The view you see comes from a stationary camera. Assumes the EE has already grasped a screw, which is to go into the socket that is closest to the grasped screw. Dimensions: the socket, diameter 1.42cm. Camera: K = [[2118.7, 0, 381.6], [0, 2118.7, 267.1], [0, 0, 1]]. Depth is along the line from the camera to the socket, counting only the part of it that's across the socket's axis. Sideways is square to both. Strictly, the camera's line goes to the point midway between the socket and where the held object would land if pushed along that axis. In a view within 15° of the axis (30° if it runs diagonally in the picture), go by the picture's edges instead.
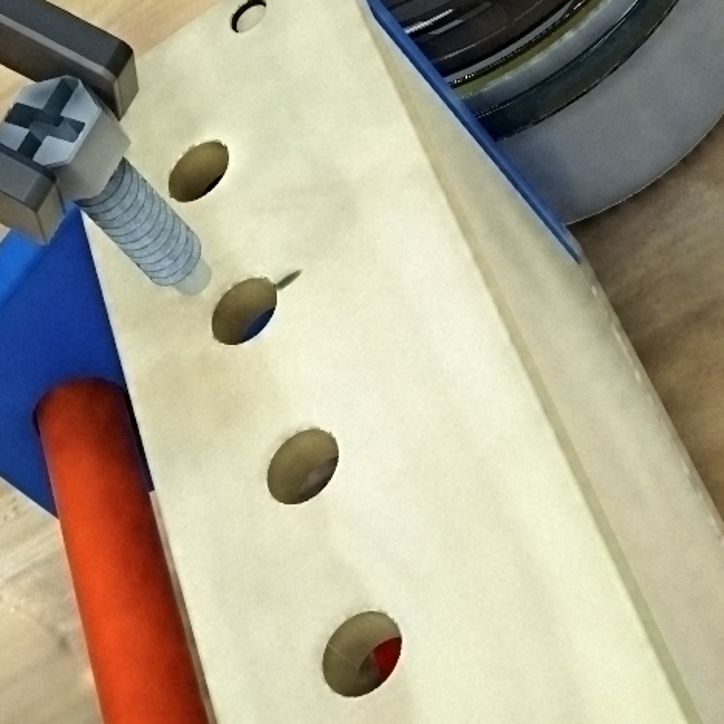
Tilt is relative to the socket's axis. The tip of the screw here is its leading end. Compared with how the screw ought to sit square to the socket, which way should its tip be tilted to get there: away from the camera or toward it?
Toward it
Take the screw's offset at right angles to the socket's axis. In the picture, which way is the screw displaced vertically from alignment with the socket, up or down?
Down
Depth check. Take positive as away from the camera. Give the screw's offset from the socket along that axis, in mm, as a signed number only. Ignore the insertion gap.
-6.2
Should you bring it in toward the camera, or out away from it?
Out away from it
